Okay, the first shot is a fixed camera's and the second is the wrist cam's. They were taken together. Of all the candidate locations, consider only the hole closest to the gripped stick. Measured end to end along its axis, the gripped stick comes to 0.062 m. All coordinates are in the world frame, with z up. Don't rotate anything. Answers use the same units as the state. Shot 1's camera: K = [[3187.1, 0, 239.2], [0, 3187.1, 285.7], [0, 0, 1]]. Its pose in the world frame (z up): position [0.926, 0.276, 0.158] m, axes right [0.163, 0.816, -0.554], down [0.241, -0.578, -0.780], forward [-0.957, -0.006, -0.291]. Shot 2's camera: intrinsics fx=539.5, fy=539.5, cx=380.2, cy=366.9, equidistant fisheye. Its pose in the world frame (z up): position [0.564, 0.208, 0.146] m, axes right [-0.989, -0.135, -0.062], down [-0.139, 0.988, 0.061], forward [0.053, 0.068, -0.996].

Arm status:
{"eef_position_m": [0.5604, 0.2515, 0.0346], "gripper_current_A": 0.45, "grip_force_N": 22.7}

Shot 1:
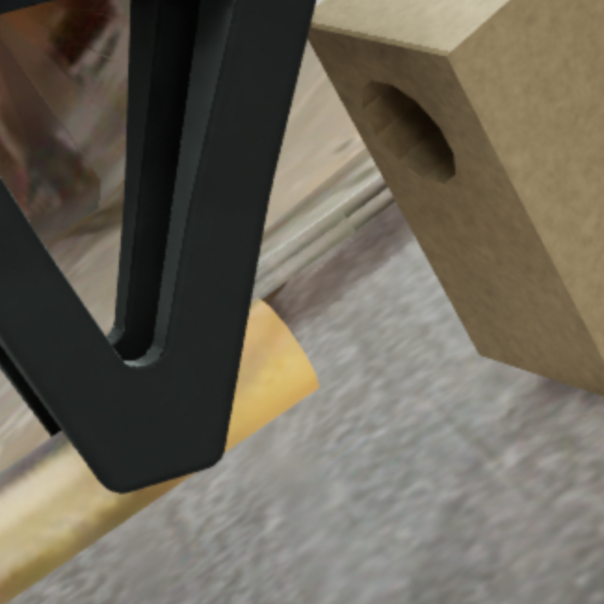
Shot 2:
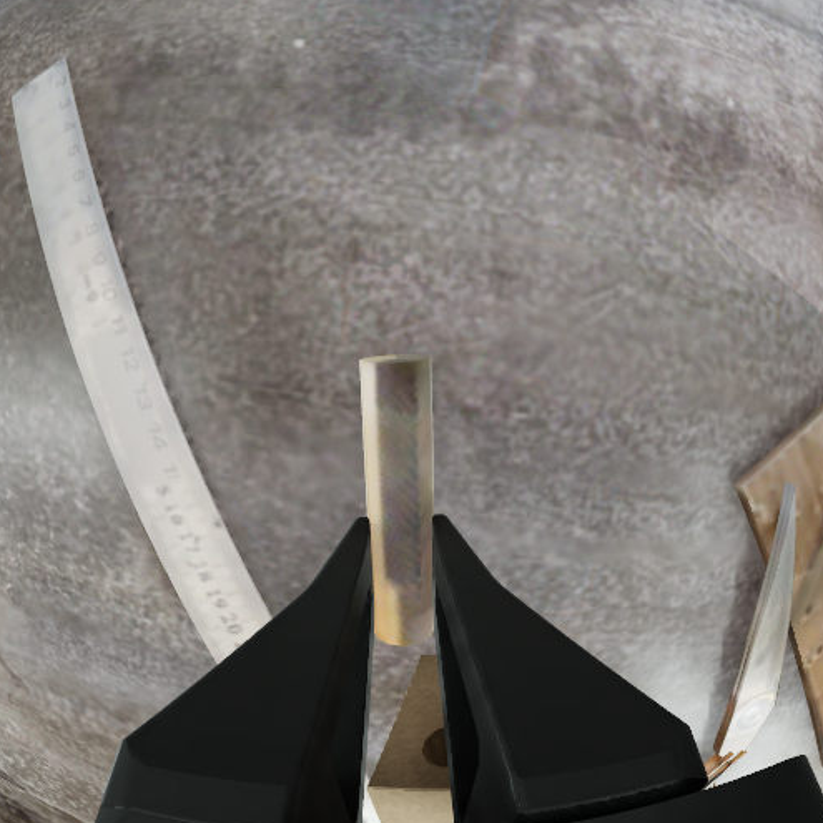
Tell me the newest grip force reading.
22.7 N
